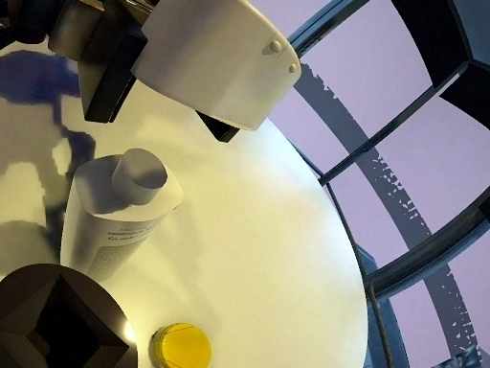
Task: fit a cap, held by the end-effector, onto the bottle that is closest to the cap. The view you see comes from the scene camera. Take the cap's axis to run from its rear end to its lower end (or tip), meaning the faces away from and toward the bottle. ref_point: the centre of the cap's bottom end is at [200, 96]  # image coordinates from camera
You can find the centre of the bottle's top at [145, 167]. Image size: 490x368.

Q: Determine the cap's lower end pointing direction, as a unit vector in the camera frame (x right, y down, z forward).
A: [-0.59, 0.72, 0.36]

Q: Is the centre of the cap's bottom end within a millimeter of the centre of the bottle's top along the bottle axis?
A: no

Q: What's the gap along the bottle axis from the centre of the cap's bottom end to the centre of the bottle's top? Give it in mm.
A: 32 mm

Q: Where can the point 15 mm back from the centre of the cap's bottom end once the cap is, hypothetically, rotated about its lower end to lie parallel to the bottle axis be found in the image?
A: [238, 55]

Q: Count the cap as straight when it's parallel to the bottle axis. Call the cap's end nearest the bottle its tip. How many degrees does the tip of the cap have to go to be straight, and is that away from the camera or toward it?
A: 8.7°, away from the camera

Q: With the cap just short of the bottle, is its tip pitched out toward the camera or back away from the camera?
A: Out toward the camera

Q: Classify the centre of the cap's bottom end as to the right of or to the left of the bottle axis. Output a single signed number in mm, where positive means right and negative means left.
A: 0

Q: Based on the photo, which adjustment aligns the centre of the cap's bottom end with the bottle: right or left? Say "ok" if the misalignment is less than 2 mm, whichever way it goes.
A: ok

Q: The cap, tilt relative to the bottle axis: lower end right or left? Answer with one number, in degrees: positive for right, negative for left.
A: 6.5

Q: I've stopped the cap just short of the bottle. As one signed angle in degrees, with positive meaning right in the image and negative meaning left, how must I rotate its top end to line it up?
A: 6.5°
